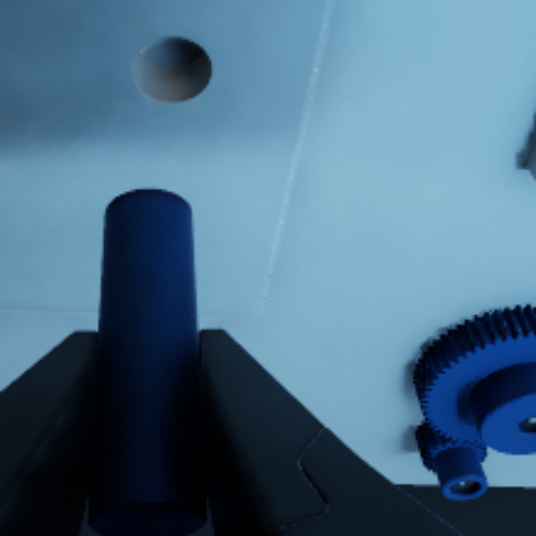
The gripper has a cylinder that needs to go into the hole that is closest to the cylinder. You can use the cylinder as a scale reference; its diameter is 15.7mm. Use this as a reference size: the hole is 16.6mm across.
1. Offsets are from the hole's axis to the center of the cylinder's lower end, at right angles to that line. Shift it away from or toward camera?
Toward
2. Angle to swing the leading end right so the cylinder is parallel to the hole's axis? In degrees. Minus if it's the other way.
1
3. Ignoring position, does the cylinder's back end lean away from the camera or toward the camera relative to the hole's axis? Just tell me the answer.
away
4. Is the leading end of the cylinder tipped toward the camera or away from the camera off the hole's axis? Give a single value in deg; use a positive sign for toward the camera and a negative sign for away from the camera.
10
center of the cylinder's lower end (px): [148, 213]
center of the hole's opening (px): [172, 71]
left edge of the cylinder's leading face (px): [104, 213]
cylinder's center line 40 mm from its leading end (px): [148, 451]
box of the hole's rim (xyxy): [132, 38, 211, 102]
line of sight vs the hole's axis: 35 degrees
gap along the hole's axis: 35.2 mm
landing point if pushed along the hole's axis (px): [151, 95]
